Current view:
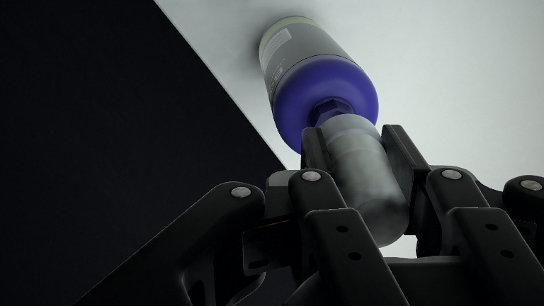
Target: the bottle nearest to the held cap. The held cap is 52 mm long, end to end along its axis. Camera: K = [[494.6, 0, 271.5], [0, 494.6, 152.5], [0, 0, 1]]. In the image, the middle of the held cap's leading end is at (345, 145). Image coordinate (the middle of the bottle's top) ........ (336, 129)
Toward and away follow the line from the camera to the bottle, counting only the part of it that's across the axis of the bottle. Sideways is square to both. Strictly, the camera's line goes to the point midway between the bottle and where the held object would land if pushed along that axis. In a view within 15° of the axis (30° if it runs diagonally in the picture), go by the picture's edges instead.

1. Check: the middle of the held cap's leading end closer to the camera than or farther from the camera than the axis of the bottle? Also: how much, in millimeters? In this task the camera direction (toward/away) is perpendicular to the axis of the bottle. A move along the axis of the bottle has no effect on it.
Closer, 6.2 mm

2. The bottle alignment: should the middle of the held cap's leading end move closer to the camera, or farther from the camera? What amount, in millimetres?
Farther, 6.2 mm

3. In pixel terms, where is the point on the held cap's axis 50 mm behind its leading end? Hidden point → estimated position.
(375, 220)

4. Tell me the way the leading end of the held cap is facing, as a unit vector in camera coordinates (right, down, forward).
[-0.03, -0.42, 0.91]

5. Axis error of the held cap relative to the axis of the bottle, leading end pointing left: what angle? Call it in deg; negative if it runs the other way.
-3

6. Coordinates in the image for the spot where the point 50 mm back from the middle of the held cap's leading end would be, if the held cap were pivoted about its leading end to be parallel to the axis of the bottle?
(384, 217)

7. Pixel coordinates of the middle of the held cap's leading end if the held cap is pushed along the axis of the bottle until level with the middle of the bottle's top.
(330, 117)
